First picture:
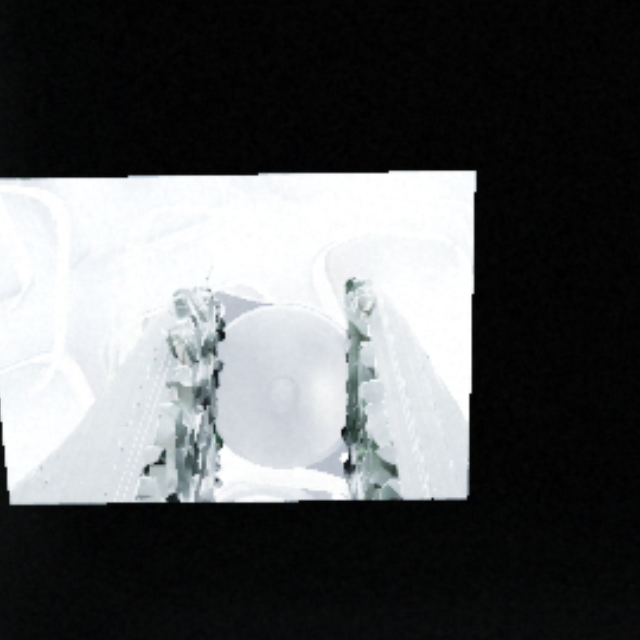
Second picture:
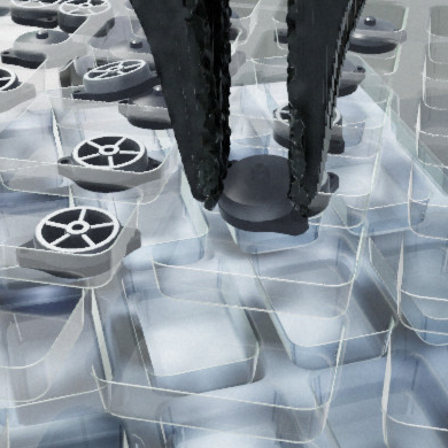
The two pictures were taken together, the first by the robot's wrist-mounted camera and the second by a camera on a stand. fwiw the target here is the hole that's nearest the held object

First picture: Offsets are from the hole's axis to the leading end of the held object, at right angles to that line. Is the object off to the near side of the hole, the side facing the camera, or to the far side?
far

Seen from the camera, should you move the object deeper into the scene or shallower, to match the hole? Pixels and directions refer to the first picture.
Shallower

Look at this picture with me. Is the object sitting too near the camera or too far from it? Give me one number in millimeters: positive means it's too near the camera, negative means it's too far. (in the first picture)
-4.3 mm

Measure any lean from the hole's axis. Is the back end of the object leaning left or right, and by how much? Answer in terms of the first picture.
Right, 2.4°

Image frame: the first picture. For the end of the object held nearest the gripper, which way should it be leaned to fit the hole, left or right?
left

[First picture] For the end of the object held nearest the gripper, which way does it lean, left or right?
right

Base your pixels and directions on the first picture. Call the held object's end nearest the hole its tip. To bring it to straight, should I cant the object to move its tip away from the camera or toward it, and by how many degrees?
Tip toward the camera, 9.4°
